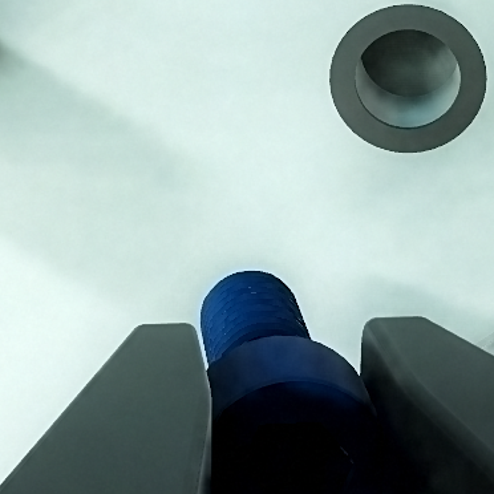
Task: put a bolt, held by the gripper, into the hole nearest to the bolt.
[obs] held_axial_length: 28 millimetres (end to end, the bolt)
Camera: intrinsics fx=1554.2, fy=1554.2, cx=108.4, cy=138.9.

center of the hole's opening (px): (407, 80)
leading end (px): (248, 314)
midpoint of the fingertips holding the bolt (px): (258, 393)
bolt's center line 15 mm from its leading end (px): (269, 387)
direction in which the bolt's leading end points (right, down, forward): [-0.02, -0.25, 0.97]
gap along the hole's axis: 13.1 mm
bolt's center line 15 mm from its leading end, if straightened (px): (224, 399)
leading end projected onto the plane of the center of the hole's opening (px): (265, 254)
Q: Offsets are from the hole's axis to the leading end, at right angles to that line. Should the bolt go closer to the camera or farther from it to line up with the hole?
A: Closer
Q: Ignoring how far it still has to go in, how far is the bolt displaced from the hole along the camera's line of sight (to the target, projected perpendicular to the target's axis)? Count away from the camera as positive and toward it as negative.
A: +18.4 mm
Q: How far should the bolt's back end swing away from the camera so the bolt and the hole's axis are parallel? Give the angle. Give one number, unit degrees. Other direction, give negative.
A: 6
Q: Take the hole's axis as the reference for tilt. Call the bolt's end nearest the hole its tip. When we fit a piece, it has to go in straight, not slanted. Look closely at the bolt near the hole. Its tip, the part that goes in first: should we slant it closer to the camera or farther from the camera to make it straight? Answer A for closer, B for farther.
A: A
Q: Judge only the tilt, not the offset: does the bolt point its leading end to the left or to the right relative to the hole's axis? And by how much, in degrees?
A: 12° left
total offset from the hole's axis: 20.5 mm
